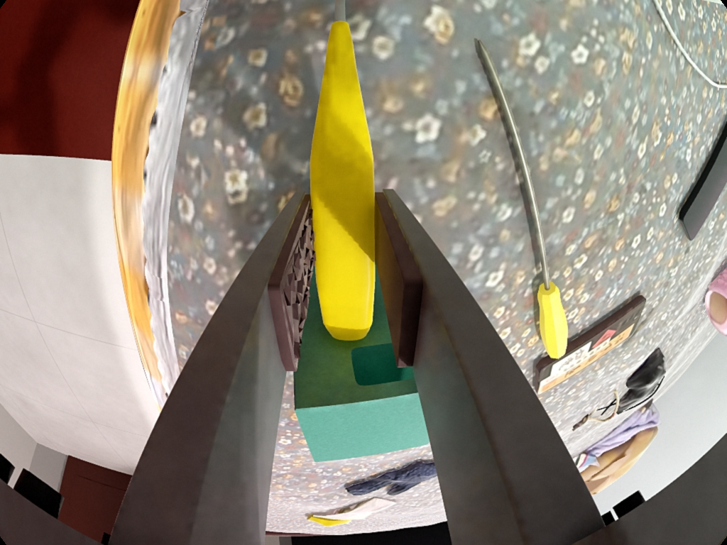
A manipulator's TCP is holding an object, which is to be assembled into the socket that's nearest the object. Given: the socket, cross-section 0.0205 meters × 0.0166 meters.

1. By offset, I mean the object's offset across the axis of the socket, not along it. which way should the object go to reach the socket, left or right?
right
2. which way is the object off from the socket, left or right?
left
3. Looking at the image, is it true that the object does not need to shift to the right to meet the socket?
No
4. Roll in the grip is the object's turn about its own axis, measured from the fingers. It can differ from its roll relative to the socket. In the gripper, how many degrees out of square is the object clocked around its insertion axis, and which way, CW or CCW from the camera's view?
4.9° CW
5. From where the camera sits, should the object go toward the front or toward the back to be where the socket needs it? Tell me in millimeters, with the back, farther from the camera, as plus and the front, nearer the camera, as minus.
-12.7 mm
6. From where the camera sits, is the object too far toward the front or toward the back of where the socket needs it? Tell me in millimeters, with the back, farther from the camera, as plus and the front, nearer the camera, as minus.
+12.7 mm
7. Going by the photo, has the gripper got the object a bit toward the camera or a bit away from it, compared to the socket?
A bit away from the camera, 12.7 mm.
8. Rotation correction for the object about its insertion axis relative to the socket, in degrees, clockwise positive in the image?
-11.0
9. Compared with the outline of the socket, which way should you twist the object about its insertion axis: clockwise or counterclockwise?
Twist it counterclockwise.
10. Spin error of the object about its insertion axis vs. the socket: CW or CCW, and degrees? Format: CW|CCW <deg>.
CW 11.0
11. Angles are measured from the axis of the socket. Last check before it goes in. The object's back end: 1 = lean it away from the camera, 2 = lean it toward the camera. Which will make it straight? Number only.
2
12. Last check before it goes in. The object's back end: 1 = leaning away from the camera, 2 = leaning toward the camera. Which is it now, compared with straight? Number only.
1
